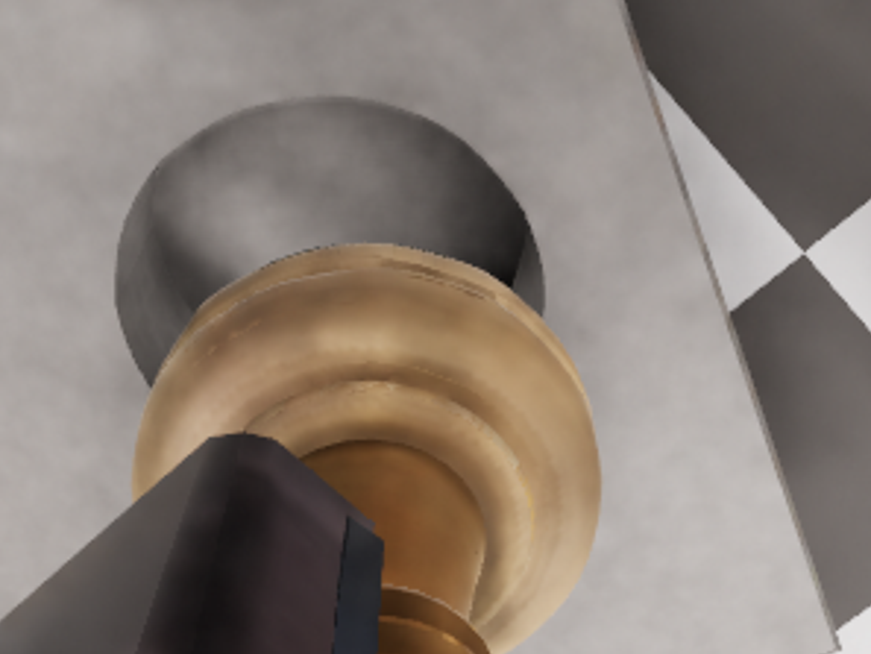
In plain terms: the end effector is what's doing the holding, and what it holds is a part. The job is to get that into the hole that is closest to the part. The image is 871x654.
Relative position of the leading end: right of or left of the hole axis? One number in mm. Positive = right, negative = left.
3.4

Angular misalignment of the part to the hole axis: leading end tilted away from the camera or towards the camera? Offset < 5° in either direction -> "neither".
neither

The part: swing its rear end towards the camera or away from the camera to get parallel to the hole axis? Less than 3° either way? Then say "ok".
ok

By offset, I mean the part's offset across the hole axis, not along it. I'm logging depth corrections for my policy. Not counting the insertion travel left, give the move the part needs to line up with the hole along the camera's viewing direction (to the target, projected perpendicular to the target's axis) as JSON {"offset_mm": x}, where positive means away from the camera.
{"offset_mm": -3.1}

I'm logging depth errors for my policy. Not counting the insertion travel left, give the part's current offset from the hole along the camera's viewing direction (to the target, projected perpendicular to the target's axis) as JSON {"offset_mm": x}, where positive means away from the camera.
{"offset_mm": 3.1}
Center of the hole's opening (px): (334,300)
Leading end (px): (373,436)
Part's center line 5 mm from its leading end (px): (371,474)
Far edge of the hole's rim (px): (321,482)
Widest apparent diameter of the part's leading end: 435 px
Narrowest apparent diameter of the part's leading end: 376 px
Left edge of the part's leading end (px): (150,420)
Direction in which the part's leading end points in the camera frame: [-0.09, -0.41, 0.91]
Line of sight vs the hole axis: 24°
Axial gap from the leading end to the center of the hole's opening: 14.3 mm
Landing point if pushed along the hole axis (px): (378,342)
